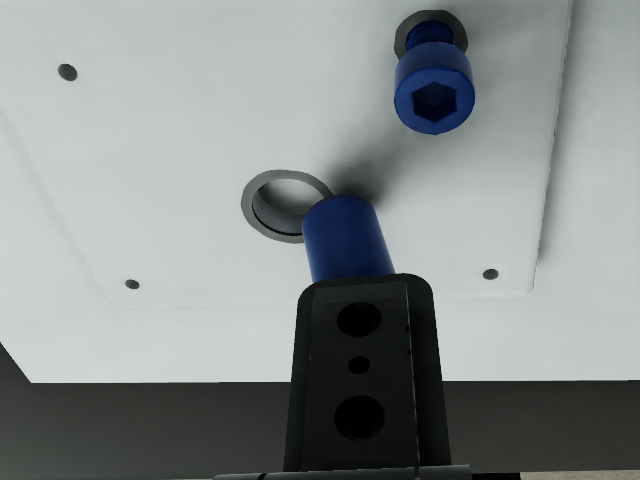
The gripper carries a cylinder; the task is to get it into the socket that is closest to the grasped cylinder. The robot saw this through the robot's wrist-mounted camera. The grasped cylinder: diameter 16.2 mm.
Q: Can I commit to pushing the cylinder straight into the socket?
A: No. Tilt the cylinder's rear end 12.9° to the left and 3.9° further from the camera, pivoting on its leading end. Move the cylinder 11 mm to the left and 3 mm further from the camera. Then guide it straight in.
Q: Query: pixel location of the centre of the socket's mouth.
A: (289, 208)
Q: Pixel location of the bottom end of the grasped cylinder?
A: (338, 222)
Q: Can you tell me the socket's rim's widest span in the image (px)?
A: 77
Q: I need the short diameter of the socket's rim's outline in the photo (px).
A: 56
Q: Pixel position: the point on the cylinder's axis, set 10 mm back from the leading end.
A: (347, 254)
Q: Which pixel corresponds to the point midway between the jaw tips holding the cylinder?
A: (373, 363)
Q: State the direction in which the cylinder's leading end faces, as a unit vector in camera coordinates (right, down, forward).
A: [-0.15, -0.66, 0.73]
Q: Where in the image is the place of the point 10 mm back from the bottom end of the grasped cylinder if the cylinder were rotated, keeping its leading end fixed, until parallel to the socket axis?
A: (336, 255)
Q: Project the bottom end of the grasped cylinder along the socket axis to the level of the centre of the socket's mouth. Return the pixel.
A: (340, 204)
